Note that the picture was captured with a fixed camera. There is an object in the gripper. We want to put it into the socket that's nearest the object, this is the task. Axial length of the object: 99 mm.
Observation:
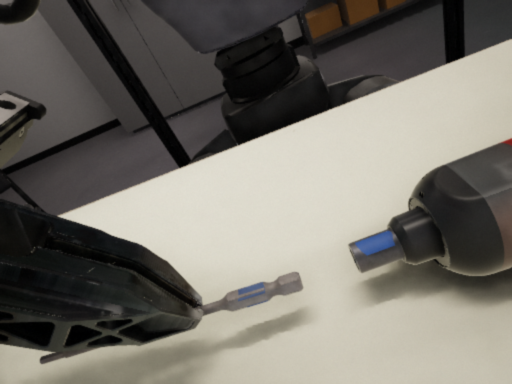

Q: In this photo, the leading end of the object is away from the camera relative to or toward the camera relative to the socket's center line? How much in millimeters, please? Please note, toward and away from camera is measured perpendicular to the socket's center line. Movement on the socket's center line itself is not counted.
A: Hard to tell from this view: somewhere between 17.0 mm toward and 5.0 mm away. I'd look again from closer, or from another side.
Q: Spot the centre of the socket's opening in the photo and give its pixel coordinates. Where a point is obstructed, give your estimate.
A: [354, 258]
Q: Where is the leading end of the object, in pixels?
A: [301, 280]
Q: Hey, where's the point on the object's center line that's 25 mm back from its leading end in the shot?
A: [232, 301]
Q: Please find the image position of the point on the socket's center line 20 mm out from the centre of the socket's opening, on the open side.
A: [297, 279]
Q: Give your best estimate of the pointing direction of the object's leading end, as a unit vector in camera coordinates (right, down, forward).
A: [0.94, -0.32, -0.09]
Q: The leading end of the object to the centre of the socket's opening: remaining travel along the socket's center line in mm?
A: 19.1 mm
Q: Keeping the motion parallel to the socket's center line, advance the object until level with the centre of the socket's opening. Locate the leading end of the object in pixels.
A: [354, 260]
